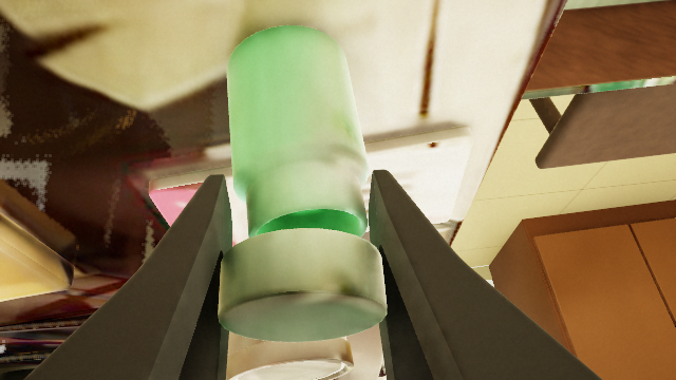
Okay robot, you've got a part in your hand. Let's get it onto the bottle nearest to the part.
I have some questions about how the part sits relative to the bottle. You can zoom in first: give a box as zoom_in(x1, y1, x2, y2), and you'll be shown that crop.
zoom_in(110, 120, 360, 370)
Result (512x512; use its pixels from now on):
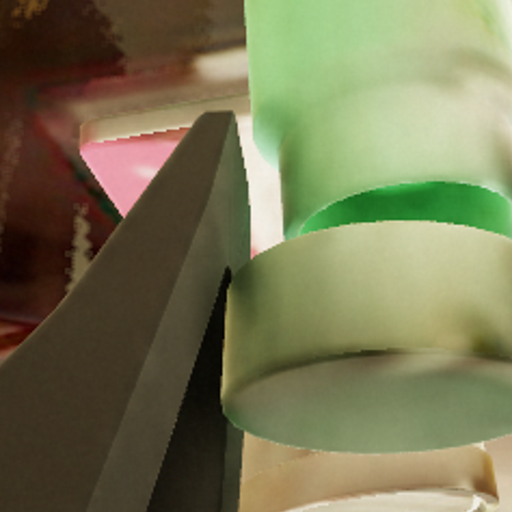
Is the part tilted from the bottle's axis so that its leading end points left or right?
right
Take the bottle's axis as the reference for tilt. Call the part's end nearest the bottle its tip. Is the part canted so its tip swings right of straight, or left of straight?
Right
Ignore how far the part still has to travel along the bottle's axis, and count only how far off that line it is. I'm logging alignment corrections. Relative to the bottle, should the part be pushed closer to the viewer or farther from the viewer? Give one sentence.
It should be pushed farther from the viewer.
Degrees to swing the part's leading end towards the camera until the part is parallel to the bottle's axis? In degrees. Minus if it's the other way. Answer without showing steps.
1.1
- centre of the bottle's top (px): (408, 235)
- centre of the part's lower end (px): (393, 291)
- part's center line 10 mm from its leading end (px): (396, 399)
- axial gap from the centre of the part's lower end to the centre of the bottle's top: 9.0 mm
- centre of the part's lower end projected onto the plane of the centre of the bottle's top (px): (382, 203)
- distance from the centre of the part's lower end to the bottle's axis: 8.2 mm
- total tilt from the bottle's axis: 5.1 degrees
